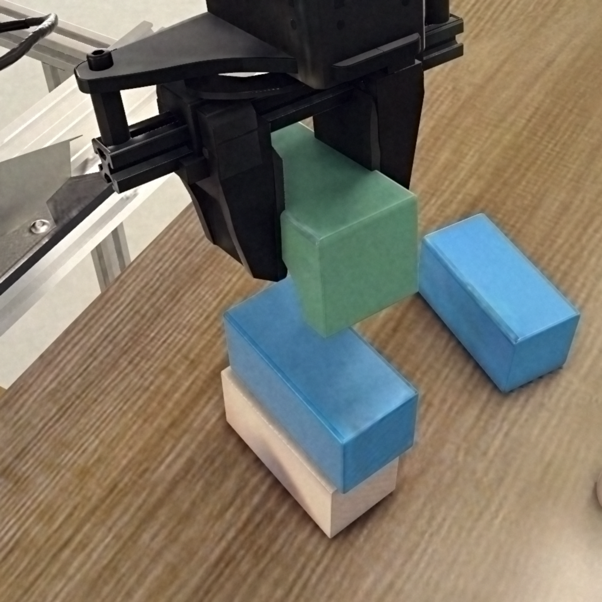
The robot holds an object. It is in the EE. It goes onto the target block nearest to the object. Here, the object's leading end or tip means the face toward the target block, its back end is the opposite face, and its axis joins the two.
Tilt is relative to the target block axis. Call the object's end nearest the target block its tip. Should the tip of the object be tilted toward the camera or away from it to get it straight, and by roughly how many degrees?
Away from the camera, 10°
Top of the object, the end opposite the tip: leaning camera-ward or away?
Away
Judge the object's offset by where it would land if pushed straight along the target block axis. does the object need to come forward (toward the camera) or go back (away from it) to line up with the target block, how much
forward, 4 mm
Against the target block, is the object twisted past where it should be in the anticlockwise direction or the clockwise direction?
clockwise
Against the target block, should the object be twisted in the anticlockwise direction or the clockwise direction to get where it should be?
anticlockwise
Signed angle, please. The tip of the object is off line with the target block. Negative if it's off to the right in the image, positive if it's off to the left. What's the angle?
-5°
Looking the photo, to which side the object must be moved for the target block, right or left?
Right
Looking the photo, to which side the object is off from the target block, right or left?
Left
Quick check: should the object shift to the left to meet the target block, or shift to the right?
It should shift to the right.
